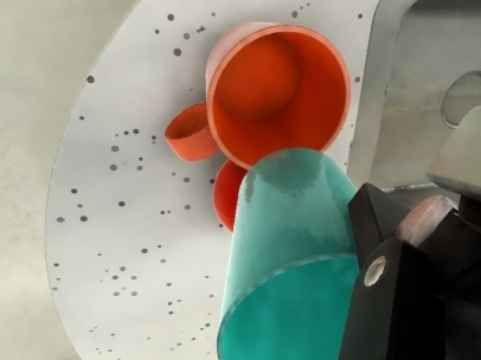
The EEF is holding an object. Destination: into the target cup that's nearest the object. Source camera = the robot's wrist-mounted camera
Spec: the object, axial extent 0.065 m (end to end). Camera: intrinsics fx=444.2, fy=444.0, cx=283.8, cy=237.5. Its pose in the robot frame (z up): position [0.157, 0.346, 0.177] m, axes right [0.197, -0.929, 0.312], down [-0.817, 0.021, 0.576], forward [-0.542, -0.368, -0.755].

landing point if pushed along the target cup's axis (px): [261, 148]
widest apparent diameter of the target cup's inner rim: 144 px
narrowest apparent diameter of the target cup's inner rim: 128 px
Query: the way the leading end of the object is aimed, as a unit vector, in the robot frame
[-0.01, -0.21, -0.98]
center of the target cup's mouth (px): [282, 107]
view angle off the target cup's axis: 27°
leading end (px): [293, 197]
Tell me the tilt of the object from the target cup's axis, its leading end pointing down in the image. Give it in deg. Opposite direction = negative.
3
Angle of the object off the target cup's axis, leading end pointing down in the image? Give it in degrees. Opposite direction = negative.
3
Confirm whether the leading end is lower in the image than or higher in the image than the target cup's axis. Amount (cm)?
lower, 1.60 cm
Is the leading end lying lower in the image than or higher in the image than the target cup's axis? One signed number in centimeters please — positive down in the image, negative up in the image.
1.60
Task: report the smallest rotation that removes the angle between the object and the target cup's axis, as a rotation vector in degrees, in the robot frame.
[12, 0, 0]
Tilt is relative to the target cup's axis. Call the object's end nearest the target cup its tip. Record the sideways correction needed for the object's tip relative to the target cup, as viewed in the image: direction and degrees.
Left, 12°
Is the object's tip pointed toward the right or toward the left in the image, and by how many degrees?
Toward the right, 12°
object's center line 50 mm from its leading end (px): [318, 297]
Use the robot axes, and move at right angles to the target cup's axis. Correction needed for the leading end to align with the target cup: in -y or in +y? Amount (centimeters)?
-y, 0.53 cm
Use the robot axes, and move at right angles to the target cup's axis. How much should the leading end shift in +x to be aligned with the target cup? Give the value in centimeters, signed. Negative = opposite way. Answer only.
1.75
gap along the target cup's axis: 3.92 cm
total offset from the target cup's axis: 1.83 cm
